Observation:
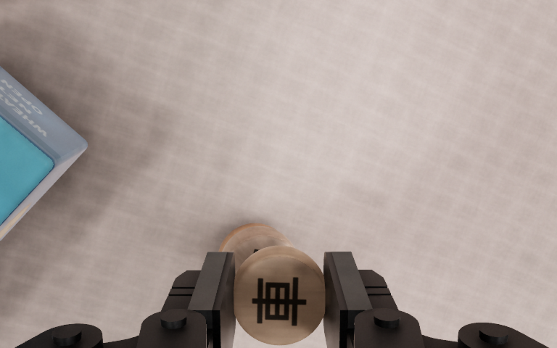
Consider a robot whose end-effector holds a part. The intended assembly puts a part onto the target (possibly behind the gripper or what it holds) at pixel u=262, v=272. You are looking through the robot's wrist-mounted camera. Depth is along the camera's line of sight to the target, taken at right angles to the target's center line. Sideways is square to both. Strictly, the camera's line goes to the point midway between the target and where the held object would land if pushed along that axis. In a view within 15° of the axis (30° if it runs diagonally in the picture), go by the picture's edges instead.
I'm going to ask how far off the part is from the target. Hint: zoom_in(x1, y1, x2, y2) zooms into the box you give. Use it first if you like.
zoom_in(170, 160, 350, 340)
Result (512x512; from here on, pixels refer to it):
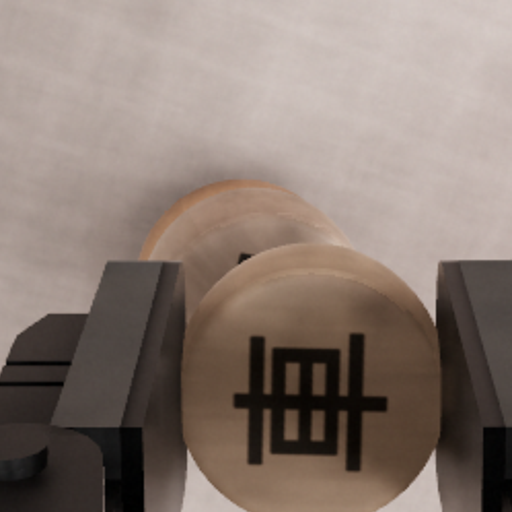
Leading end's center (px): (311, 364)
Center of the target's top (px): (263, 321)
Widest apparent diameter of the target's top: 226 px
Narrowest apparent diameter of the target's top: 204 px
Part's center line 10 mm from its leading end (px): (311, 400)
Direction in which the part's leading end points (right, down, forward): [0.00, -0.14, 0.99]
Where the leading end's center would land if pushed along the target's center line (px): (266, 282)
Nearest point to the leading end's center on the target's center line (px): (307, 407)

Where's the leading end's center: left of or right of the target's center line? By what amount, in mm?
Right, 2.2 mm

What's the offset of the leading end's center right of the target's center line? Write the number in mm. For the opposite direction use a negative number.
2.2

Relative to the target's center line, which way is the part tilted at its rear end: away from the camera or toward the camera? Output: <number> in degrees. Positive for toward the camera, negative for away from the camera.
10

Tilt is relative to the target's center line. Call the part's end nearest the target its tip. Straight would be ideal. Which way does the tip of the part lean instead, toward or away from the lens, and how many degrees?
Away from the lens, 10°

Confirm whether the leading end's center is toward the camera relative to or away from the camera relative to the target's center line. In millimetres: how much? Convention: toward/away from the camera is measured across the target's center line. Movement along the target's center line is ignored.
Toward, 3.8 mm

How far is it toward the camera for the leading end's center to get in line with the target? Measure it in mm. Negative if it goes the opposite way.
-3.8

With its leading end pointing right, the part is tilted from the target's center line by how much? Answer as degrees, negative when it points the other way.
9

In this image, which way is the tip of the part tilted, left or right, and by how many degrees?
Right, 9 degrees
